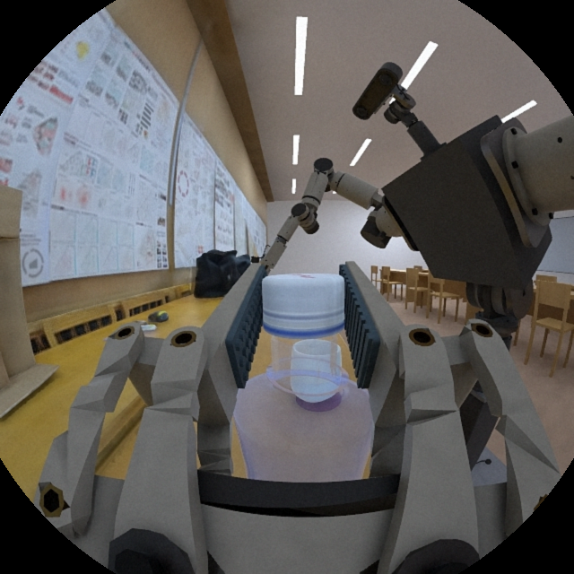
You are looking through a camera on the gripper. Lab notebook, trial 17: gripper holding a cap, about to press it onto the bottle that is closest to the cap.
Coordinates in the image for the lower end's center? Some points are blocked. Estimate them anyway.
[303, 325]
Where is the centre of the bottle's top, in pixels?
[303, 335]
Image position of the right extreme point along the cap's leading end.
[344, 324]
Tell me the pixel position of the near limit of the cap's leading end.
[304, 339]
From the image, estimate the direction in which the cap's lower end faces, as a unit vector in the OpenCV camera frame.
[0.03, 0.99, 0.12]
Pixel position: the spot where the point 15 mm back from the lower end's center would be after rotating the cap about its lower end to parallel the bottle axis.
[303, 290]
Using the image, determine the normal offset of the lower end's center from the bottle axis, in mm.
1.6
